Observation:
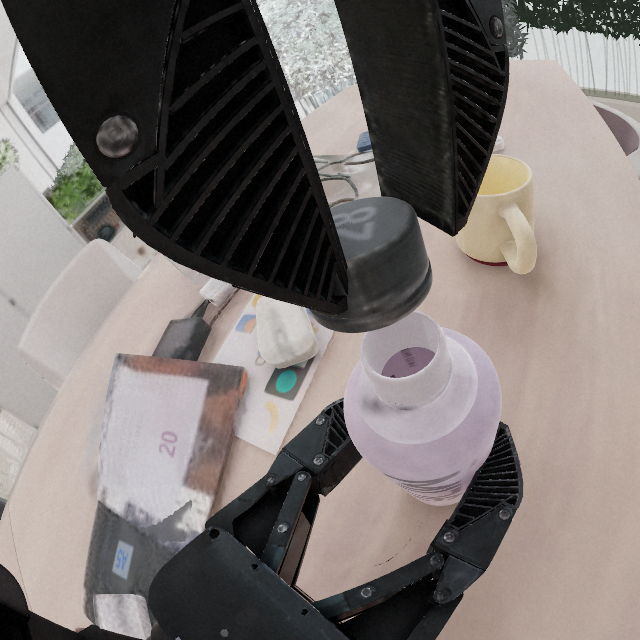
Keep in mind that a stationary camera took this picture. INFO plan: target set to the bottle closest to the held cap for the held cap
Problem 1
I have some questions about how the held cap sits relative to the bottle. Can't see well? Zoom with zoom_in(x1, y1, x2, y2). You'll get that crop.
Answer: zoom_in(270, 200, 510, 440)
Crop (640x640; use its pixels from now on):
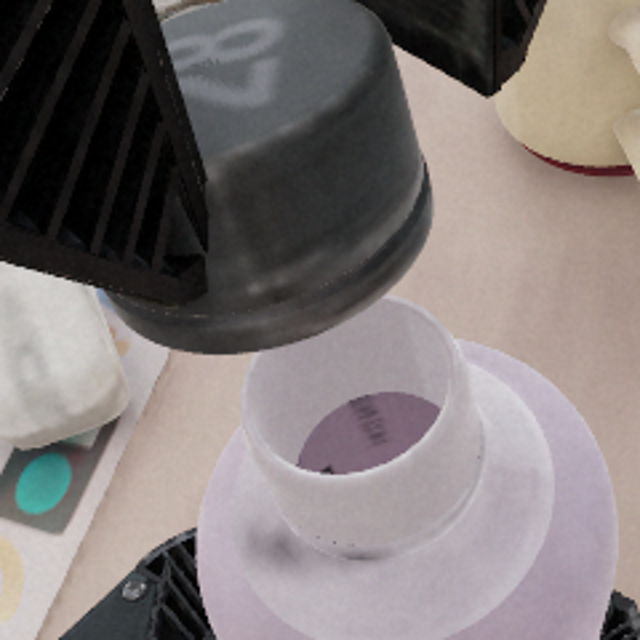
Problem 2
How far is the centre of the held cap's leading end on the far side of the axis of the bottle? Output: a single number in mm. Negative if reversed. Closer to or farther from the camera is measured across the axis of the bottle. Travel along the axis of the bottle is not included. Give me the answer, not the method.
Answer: 4.1
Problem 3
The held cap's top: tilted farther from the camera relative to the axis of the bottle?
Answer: yes
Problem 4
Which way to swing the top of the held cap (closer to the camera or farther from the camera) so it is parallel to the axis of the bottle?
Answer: closer
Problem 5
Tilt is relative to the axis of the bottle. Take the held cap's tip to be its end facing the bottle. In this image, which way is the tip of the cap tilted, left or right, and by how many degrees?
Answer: Left, 3 degrees
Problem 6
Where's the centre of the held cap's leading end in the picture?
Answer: [266, 232]
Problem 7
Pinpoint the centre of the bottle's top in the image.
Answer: [347, 382]
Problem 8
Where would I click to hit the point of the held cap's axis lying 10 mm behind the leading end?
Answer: [232, 140]
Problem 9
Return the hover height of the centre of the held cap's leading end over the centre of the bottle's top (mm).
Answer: 20.5
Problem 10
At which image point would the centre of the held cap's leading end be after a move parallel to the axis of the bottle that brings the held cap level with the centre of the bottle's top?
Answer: [321, 359]
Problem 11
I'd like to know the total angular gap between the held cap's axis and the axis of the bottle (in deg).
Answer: 8
